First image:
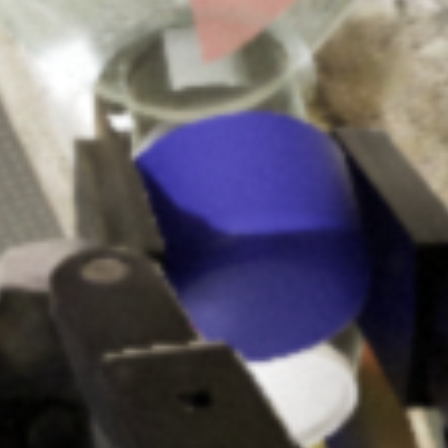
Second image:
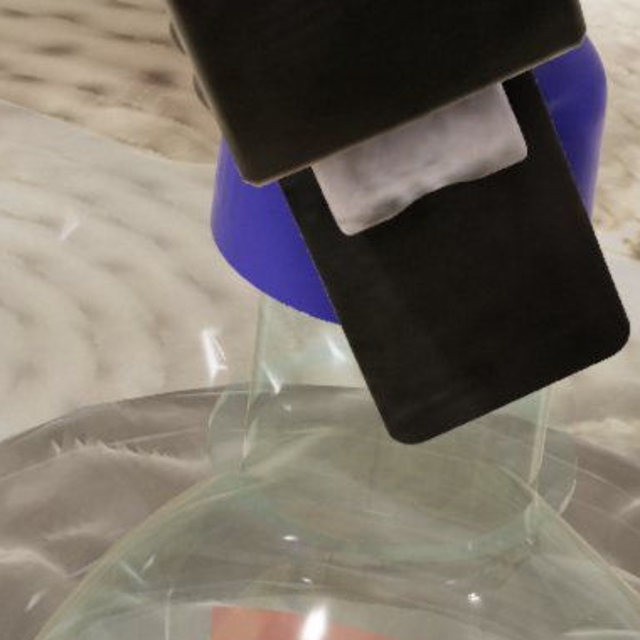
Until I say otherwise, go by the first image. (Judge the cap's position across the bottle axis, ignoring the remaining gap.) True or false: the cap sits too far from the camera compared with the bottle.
False
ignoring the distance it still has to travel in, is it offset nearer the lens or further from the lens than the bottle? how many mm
nearer the lens, 2 mm
